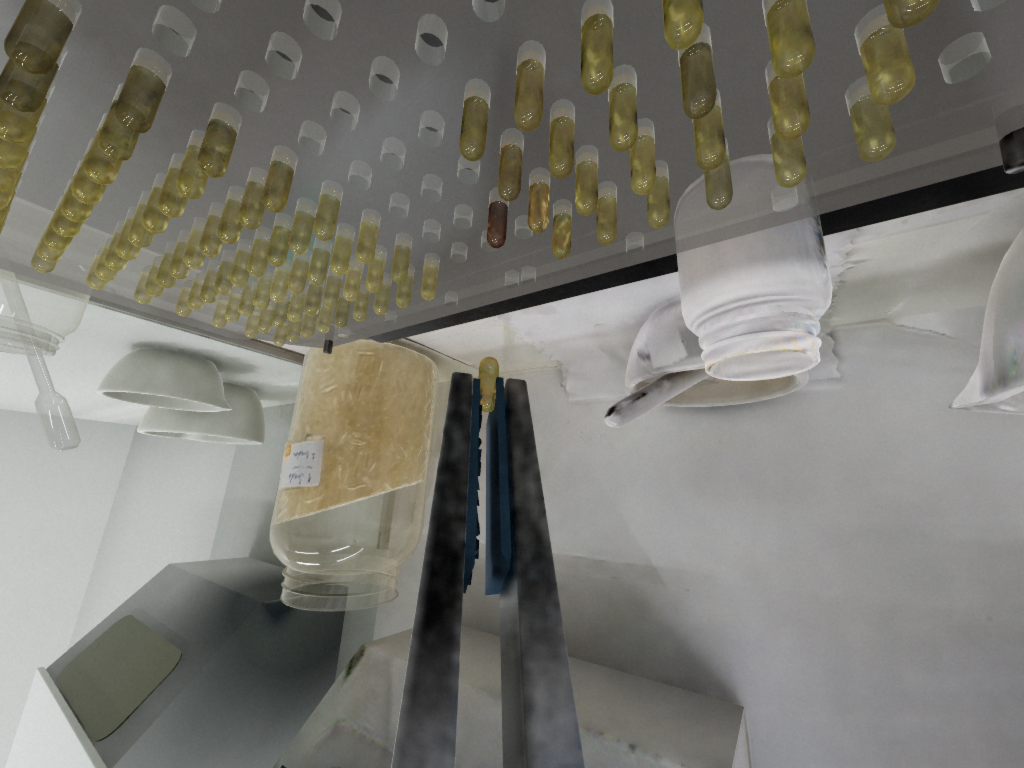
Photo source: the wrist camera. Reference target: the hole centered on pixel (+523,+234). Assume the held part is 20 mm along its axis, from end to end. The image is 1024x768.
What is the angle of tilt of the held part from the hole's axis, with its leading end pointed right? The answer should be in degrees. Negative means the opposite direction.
-2
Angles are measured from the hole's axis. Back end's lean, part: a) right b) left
a
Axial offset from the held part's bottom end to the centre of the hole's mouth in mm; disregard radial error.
49.4 mm
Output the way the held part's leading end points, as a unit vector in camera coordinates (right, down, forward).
[-0.01, -0.78, 0.62]
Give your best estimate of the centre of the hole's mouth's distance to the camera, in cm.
14.9 cm
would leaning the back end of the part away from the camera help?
yes
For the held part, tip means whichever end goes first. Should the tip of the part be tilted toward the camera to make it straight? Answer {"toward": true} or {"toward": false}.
{"toward": true}
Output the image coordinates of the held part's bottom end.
(489, 358)
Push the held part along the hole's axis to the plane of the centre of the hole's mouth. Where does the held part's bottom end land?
(499, 223)
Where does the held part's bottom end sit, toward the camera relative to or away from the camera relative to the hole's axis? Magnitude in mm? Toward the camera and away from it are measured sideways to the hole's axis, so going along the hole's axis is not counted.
toward, 4.7 mm
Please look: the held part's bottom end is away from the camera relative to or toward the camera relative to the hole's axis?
toward
